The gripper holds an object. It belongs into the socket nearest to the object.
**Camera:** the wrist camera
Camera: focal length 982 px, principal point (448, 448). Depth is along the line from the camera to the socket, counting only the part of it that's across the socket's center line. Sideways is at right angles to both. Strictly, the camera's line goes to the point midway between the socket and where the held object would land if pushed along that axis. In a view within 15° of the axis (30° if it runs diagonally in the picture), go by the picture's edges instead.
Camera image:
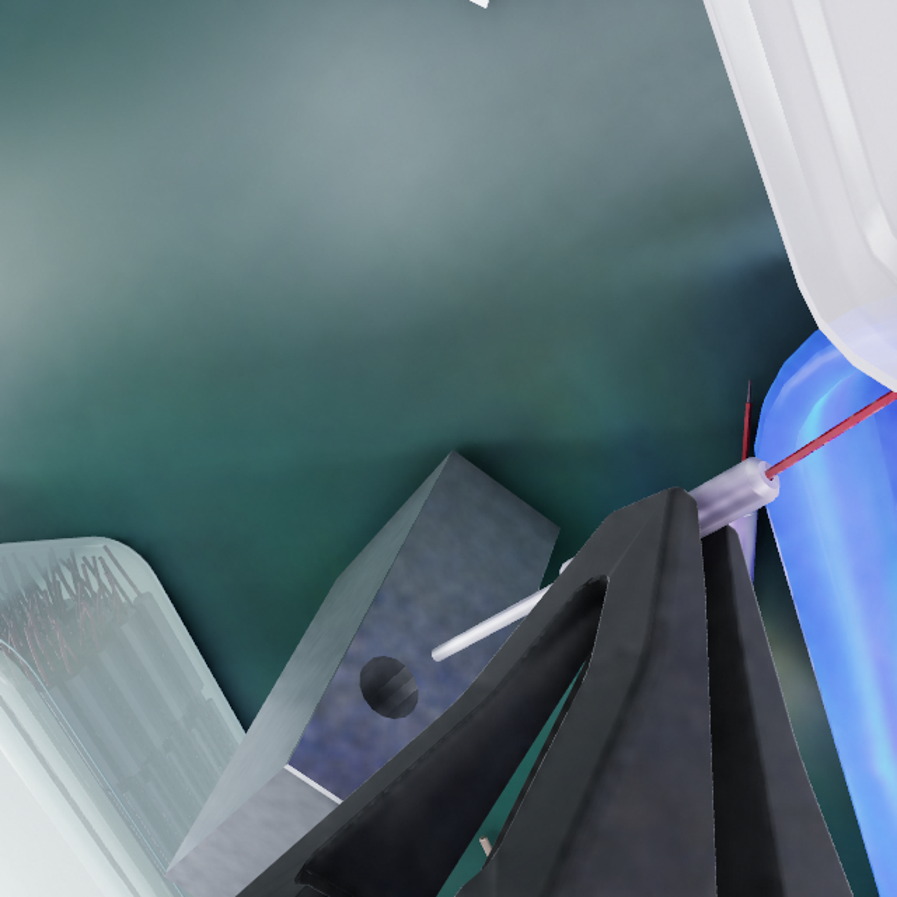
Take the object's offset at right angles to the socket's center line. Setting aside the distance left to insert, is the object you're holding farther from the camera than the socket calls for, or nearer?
Farther
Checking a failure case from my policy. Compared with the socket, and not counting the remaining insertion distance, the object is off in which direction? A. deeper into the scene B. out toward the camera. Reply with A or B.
A
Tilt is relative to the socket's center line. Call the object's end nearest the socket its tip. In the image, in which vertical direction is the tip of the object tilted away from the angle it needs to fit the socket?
Up
